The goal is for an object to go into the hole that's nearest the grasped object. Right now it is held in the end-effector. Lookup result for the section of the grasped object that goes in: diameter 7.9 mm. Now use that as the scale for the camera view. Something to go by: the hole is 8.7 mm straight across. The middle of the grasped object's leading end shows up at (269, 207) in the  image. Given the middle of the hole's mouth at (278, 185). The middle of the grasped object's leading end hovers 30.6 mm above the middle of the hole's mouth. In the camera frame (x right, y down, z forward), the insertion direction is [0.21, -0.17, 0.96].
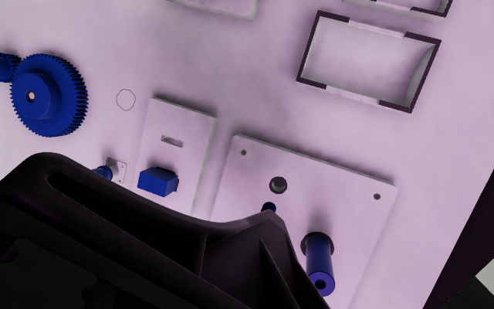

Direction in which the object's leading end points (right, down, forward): [0.24, -0.31, 0.92]
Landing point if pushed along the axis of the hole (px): (275, 191)
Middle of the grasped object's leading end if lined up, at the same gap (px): (272, 200)
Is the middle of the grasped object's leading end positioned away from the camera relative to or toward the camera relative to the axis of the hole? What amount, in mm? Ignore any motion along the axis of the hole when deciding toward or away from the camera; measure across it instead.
Away, 4.9 mm
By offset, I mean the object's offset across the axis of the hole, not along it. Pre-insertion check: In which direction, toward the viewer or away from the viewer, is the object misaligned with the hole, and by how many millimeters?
Away from the viewer, 4.9 mm
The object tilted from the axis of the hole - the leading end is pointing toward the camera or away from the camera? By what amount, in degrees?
Can't tell exactly from this view: somewhere between 66.0° toward and 1.0° away. A closer look or another angle would help.
